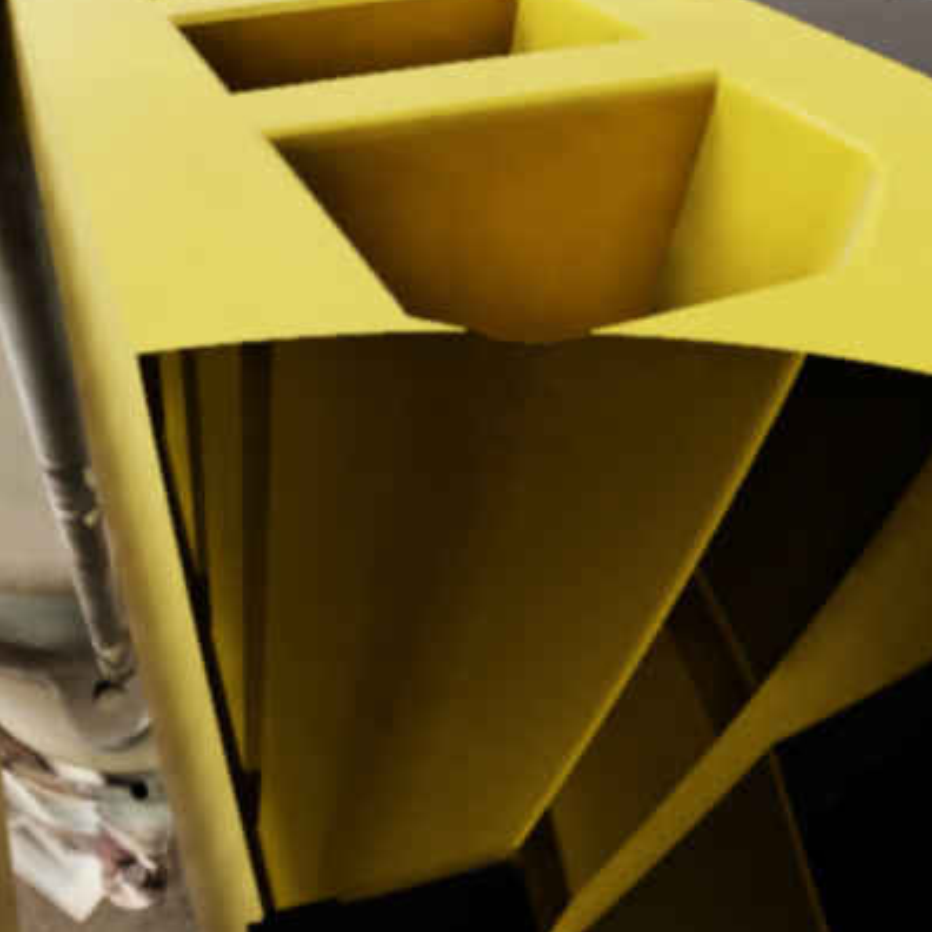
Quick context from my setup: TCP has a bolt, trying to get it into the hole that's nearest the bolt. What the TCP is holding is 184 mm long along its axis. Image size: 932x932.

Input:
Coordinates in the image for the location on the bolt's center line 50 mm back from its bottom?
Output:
(99, 596)
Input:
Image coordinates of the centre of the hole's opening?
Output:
(109, 694)
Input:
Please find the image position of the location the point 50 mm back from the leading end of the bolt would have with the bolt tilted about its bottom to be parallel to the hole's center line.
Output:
(100, 601)
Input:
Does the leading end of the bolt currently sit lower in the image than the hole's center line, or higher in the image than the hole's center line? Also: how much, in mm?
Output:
higher, 2 mm
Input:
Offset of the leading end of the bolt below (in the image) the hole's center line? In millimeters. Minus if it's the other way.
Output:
-2
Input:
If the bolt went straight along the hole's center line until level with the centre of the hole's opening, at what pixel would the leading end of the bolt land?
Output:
(121, 682)
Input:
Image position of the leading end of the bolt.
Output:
(118, 670)
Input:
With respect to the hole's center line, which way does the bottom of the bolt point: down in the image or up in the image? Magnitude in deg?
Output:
down, 1 degree
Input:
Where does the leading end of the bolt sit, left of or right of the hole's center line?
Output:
right
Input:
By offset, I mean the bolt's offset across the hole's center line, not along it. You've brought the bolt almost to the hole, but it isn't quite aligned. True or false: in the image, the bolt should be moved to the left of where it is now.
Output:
True
